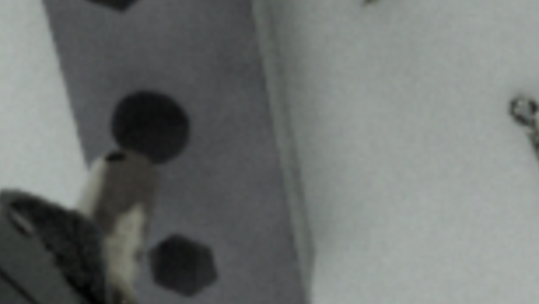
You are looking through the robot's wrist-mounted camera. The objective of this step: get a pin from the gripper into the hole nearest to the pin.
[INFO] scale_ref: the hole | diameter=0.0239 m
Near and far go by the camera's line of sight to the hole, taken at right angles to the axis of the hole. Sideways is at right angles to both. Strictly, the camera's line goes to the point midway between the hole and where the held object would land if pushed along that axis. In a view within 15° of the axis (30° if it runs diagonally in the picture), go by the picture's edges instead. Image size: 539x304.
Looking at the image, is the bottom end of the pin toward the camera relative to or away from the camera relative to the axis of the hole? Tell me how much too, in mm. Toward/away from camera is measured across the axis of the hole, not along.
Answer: Away, 1.5 mm

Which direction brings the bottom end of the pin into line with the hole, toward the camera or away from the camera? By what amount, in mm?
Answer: Toward, 1.5 mm

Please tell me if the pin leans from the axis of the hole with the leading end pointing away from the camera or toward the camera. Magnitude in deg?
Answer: Away, 3.9°

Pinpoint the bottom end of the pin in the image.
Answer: [124, 182]

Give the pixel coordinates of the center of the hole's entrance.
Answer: [150, 128]

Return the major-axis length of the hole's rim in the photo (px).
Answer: 81 px

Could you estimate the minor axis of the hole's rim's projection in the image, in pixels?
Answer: 71 px

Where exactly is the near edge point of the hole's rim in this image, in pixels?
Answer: [164, 94]

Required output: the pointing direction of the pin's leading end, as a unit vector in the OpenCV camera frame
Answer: [0.18, -0.34, 0.92]

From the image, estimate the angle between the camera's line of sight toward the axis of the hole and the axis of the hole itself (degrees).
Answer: 27.6°

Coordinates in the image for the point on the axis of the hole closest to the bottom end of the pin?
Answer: [127, 178]

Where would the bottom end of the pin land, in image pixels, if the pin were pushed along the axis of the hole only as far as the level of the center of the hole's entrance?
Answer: [147, 132]
